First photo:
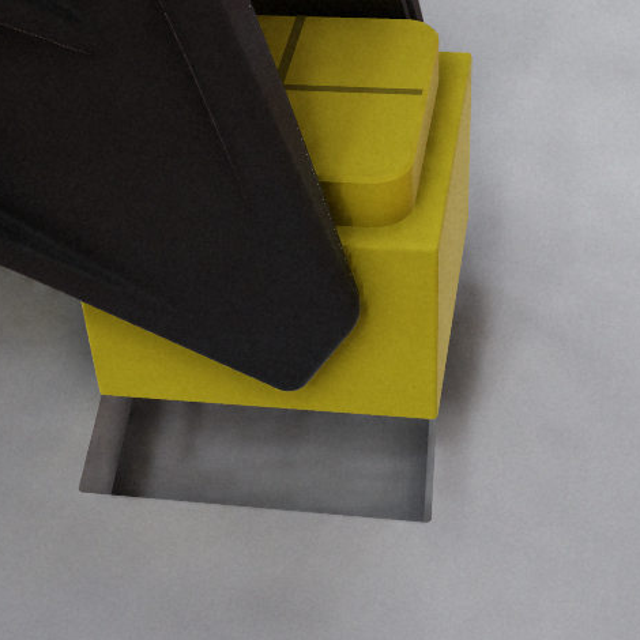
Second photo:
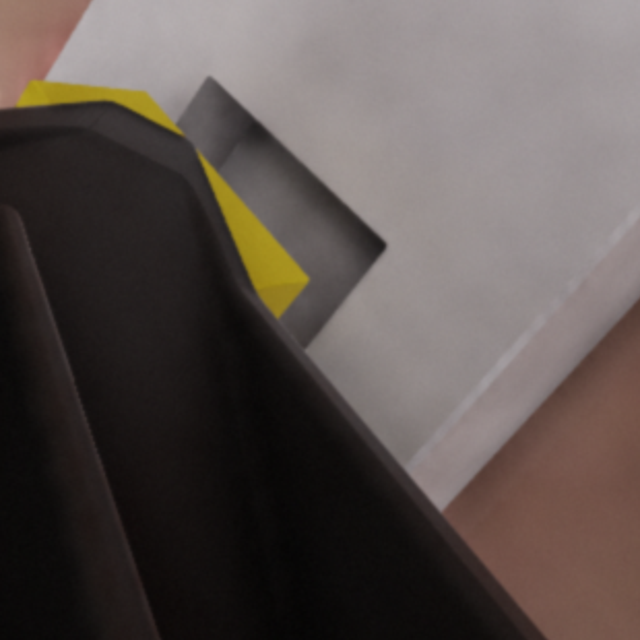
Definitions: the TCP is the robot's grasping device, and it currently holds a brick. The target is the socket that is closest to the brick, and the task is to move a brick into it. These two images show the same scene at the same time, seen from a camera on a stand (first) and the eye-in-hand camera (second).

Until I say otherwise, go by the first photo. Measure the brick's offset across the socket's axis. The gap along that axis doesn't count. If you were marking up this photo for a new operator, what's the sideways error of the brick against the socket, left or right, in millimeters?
Right, 2.1 mm
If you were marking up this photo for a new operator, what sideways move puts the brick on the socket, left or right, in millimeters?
Left, 2.1 mm
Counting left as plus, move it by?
2.1 mm
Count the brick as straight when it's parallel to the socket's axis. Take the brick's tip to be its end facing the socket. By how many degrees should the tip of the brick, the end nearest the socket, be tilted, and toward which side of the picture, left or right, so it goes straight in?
4° to the left
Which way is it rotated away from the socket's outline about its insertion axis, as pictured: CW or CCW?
CW
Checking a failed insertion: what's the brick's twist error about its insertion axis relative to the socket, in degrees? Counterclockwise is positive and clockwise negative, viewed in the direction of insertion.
-4°
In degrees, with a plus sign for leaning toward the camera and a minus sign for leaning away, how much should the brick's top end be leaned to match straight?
+6°
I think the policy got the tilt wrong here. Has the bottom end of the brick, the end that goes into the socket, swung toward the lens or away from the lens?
toward
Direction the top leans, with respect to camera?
Away from the camera.
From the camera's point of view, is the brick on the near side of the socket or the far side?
The far side.
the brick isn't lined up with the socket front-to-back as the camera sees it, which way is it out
back, away from the camera
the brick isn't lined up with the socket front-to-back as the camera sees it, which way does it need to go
forward, toward the camera
